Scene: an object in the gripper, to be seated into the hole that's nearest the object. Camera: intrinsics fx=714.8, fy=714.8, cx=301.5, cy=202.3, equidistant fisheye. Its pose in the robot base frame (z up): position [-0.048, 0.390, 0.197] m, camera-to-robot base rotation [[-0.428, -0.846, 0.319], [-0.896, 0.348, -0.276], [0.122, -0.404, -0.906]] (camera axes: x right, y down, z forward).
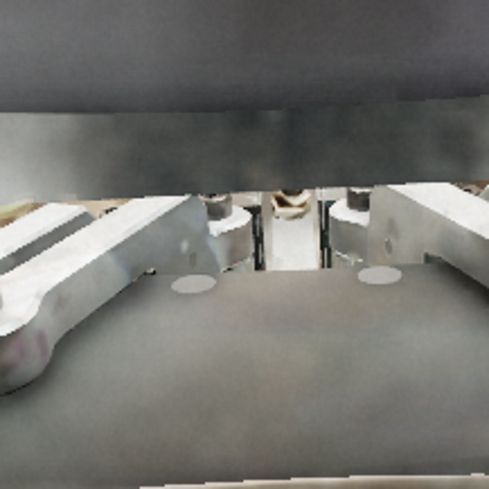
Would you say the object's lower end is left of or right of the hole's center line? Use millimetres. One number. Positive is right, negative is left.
-4.7
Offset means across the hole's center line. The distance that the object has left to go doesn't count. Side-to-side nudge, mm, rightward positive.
4.7 mm
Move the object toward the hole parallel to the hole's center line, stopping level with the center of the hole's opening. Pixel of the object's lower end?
(280, 223)
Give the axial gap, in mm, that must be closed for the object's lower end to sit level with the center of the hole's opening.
20.6 mm
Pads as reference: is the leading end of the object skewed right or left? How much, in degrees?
Unclear from this view: somewhere between 24 deg left and 49 deg right. A closer look or another angle would help.
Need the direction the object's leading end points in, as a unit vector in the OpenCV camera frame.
[-0.09, 0.13, 0.99]
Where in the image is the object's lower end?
(289, 191)
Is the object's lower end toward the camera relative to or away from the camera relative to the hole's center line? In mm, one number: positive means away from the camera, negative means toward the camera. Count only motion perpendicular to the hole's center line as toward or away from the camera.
0.5
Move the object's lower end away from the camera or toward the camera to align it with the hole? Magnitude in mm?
toward, 0.5 mm
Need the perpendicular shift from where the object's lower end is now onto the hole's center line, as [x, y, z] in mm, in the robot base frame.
[-3.4, -3.3, 0.0]
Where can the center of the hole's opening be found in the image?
(297, 230)
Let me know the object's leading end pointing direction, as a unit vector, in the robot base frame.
[0.24, -0.15, -0.96]
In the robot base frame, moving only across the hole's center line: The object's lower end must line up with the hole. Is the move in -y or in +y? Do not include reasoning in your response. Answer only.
-y
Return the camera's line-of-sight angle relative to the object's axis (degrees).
9 deg
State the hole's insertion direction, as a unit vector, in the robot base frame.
[0.00, 0.00, -1.00]
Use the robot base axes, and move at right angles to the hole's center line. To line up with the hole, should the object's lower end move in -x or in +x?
-x
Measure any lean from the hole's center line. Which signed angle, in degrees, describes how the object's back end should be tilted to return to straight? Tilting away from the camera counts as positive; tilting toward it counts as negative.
+16°
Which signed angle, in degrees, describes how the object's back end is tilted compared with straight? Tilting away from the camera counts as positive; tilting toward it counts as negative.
-16°
